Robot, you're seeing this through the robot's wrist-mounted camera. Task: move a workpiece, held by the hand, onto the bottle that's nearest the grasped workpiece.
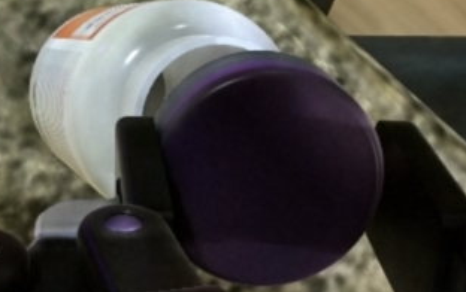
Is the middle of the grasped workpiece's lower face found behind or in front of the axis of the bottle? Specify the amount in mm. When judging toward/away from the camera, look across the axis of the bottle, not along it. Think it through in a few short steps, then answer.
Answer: Leading end at (254, 155), bottle at (219, 123)
Gap along the axis ≈ 13.6 mm
Pushed straight on, it lands at (230, 147)
Its miss has a component of 17.6 px away from the viewer
Scale that way ≈ 4.92 px/mm
Offset = 17.6 / 4.92 = 3.6 mm
Answer: 3.6 mm behind
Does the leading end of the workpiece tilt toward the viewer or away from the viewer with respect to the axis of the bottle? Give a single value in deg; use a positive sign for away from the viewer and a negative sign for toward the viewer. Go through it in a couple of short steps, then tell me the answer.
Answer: Leading end at (254, 155)
10 mm back along its center line: (265, 174)
If it were straight, that would be at (274, 163)
The difference has a component of 4.9 px toward the viewer
At about 5.53 px/mm, that's 4.9 / 5.53 = 0.9 mm
Its back end leans asin(0.9 / 10) = 5° that way, so its leading end points away from the viewer
Answer: 5
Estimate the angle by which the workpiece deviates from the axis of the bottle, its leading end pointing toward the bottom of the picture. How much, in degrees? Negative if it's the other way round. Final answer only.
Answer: -14
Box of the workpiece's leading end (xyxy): [145, 49, 362, 256]
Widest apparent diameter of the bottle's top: 176 px
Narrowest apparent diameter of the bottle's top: 167 px
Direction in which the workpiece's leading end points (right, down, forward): [-0.03, -0.24, 0.97]
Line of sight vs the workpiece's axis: 22°
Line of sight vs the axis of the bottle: 19°
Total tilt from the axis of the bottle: 15°
